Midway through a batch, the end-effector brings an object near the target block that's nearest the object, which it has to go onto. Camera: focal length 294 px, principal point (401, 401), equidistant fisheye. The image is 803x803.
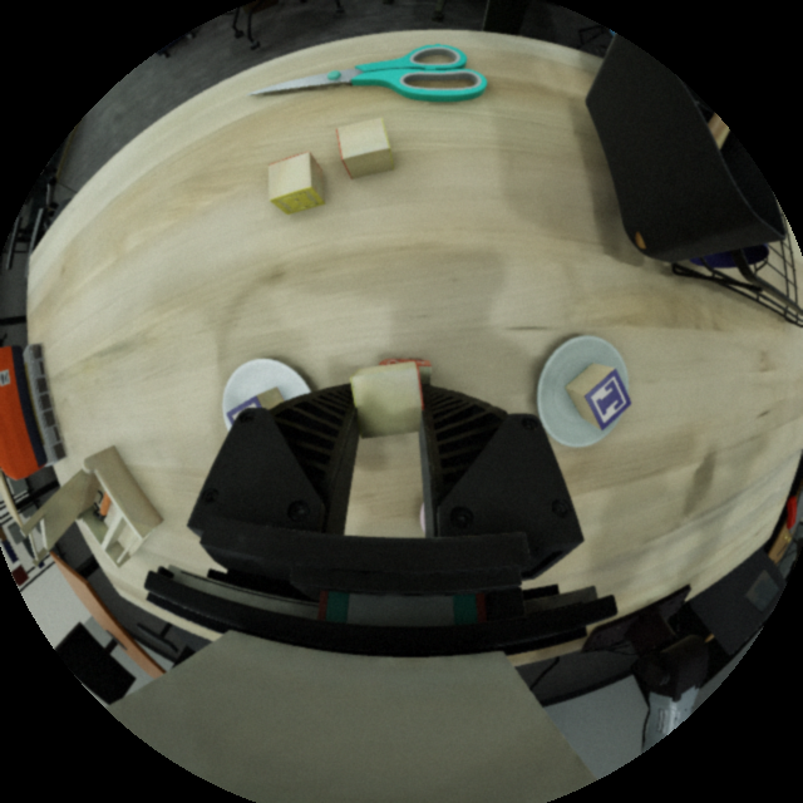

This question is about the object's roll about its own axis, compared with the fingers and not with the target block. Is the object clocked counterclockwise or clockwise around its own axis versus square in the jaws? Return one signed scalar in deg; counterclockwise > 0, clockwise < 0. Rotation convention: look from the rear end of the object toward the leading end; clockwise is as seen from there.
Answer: 9.3
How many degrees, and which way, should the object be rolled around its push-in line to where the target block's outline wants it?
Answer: 9.1° clockwise.
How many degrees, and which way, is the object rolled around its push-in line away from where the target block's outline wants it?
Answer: 9.1° counterclockwise.
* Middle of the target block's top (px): (404, 391)
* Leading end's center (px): (391, 391)
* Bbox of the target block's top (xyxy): [378, 363, 431, 418]
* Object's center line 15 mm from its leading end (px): (390, 397)
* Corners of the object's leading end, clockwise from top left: (359, 368), (415, 360), (422, 413), (368, 420)
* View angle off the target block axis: 11.8°
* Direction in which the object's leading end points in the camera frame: [0.00, -0.23, 0.97]
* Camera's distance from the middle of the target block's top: 16.4 cm
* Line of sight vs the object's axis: 11.8°
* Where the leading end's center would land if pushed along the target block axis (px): (392, 388)
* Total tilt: 3.2°
